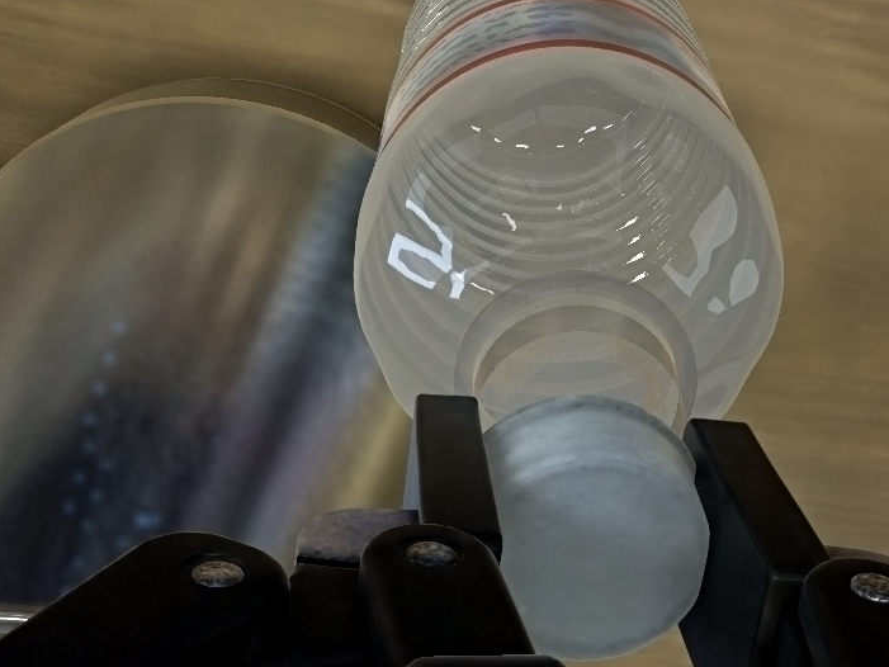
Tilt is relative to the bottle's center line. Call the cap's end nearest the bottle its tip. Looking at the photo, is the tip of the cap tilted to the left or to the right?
To the left.

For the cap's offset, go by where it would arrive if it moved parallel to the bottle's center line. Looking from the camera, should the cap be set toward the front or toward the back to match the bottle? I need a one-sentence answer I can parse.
It should be set toward the front.

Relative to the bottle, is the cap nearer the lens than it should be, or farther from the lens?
Farther

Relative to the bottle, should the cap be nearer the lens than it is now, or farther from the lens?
Nearer

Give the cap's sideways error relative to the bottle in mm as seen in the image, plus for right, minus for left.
-1.3 mm

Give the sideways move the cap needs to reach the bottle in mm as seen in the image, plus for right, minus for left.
+1.3 mm

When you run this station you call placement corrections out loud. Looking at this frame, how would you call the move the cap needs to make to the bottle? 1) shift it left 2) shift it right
2
